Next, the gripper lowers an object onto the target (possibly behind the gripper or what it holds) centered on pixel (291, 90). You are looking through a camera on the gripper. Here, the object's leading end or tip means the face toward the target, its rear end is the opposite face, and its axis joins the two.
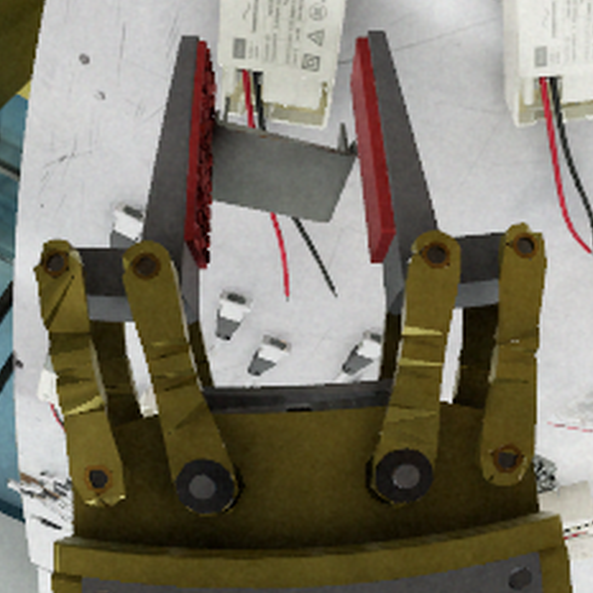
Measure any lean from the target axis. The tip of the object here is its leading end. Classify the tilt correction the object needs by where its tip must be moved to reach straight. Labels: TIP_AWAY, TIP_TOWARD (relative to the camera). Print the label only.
TIP_TOWARD
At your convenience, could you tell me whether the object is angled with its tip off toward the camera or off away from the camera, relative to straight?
Away
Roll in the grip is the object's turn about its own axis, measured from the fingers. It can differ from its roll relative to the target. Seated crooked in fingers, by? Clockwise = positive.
+17°
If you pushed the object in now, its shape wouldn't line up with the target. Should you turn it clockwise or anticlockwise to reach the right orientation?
Turn it anticlockwise.
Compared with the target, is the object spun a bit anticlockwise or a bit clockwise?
clockwise
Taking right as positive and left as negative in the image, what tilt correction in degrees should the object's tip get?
9°
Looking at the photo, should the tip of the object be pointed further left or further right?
It should be pointed further right.
